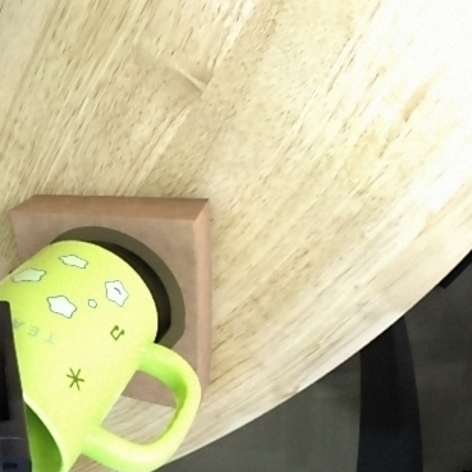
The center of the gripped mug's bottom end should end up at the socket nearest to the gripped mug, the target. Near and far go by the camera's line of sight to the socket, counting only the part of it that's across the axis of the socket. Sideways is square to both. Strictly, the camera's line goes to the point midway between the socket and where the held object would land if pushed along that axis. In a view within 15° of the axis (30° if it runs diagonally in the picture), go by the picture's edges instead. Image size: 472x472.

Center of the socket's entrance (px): (107, 300)
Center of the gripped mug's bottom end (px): (90, 304)
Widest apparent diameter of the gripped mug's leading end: 143 px
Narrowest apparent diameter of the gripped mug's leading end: 101 px
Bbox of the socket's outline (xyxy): [50, 240, 171, 353]
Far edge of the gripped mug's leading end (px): (61, 338)
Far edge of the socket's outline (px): (78, 334)
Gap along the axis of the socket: 33.9 mm
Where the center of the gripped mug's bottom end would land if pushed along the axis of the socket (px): (115, 275)

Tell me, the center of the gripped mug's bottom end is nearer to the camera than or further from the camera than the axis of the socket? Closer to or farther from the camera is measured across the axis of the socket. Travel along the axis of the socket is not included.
Nearer

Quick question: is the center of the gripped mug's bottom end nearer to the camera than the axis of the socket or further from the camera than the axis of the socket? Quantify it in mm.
Nearer, 21.1 mm
